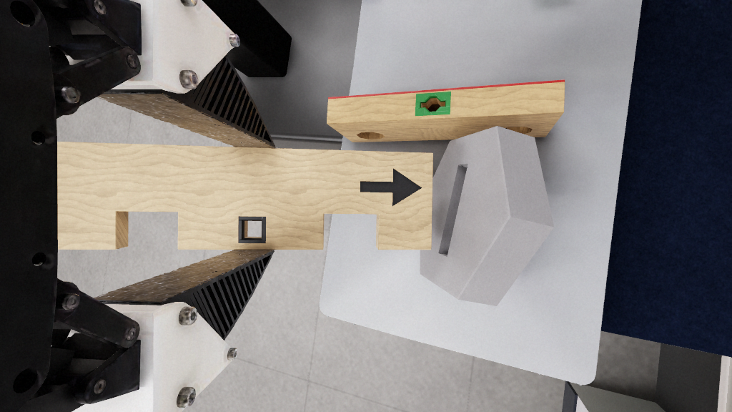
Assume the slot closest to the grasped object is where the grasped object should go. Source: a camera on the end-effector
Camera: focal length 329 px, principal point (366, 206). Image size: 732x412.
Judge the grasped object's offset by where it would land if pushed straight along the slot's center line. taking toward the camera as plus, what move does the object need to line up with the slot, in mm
-4.5 mm
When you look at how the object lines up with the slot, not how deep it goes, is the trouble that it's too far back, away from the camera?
No
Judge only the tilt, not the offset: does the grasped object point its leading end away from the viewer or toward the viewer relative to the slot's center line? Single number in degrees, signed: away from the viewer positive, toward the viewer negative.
-6
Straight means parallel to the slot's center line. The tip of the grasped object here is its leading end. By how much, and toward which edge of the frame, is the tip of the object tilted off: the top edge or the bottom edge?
12° toward the top edge
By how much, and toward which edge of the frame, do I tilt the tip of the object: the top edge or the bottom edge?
12° toward the bottom edge
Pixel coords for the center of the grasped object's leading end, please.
(429, 201)
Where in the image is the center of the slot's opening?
(452, 209)
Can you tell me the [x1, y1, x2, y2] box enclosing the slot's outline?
[438, 163, 468, 256]
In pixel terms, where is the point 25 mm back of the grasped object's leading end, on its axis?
(397, 200)
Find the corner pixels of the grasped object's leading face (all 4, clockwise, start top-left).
(428, 155), (433, 152), (431, 249), (426, 247)
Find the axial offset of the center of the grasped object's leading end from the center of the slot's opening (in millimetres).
22.6
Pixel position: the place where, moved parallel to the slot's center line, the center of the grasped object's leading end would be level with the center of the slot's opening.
(456, 207)
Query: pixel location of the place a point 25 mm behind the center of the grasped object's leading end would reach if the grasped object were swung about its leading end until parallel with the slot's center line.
(399, 194)
